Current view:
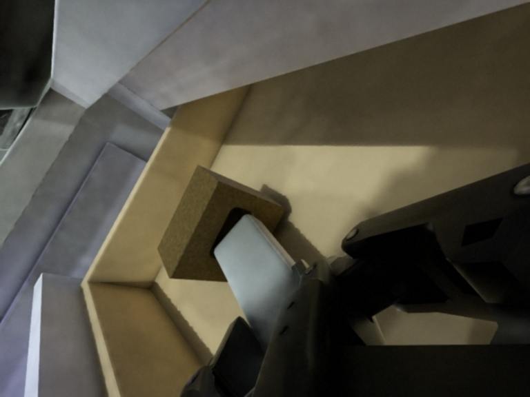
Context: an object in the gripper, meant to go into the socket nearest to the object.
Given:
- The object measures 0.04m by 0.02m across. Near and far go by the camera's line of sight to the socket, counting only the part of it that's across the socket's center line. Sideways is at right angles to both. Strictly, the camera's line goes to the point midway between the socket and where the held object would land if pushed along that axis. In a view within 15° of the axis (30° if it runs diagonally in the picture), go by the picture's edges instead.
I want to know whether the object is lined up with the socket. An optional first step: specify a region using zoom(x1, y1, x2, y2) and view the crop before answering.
zoom(170, 180, 330, 340)
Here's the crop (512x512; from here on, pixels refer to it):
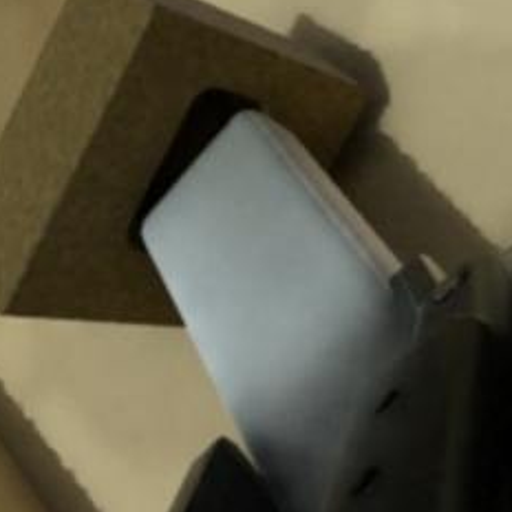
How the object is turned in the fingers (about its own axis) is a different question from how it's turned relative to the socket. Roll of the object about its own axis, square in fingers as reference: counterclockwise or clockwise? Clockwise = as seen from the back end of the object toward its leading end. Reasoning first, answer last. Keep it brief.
Across its leading end, its midline runs from (162, 233) to (263, 116)
Square in the fingers, that would run from (154, 229) to (270, 121)
So it's rolled about 9° counterclockwise
Answer: Counterclockwise
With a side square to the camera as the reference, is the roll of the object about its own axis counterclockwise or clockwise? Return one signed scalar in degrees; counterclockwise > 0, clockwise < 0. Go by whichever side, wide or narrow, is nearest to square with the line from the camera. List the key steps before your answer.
Across its leading end, its midline runs from (162, 233) to (263, 116)
Square to the camera, that would run from (144, 220) to (277, 131)
So it's rolled about 22° counterclockwise
Answer: 22
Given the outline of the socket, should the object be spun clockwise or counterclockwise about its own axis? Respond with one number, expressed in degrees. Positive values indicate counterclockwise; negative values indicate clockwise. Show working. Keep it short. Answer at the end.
Across its leading end, its midline runs from (162, 233) to (263, 116)
Matched to the socket, that would run from (173, 236) to (253, 112)
So it's rolled about 11° clockwise
Answer: 11
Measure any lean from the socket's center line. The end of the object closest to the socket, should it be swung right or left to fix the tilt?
It should be swung left.
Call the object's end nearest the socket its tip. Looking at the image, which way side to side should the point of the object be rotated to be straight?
Left
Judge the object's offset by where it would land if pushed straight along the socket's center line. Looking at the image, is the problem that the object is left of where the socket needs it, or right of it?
It's right of it.
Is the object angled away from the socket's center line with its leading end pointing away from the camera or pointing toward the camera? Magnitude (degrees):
Toward, 4°
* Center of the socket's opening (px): (199, 175)
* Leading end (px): (212, 175)
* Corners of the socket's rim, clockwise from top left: (202, 81), (277, 106), (197, 258), (117, 247)
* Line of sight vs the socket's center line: 42°
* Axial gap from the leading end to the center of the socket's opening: 2.5 mm
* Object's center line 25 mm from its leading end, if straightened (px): (267, 233)
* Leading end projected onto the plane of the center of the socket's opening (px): (207, 170)
